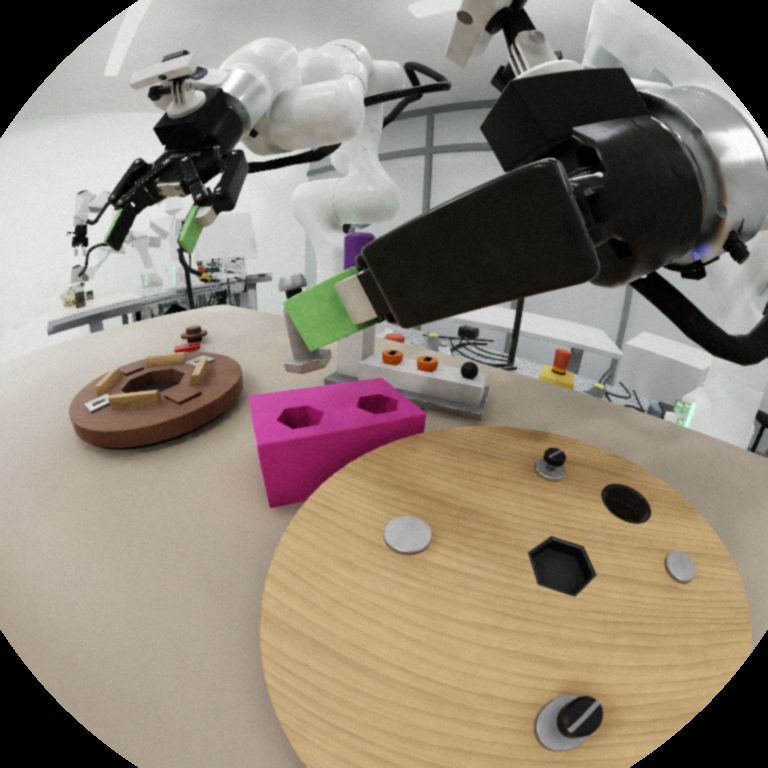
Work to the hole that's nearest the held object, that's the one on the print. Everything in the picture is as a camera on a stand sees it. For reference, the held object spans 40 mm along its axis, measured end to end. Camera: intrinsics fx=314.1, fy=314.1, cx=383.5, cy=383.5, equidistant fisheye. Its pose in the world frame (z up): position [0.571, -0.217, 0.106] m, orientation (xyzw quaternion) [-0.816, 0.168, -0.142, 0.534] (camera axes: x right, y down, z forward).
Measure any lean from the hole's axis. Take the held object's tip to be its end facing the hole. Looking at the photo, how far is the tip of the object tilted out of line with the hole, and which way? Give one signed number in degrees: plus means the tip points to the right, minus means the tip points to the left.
11°

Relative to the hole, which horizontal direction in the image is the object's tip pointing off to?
Right

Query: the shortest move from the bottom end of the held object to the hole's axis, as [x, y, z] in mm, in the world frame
[-5.6, -1.5, 0.0]

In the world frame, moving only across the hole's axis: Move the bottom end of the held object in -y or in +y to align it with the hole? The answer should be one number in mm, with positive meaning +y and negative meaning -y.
-1.5

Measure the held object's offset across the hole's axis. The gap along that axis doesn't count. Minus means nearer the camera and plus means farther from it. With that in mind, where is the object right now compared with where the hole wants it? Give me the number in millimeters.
+2.5 mm

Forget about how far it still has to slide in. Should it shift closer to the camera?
Yes
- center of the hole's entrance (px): [300, 416]
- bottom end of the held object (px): [309, 366]
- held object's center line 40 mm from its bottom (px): [290, 275]
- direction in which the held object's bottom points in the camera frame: [0.14, 0.91, 0.39]
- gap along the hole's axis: 23.4 mm
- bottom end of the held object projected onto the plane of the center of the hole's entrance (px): [311, 413]
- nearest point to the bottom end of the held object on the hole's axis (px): [297, 368]
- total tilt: 11 deg
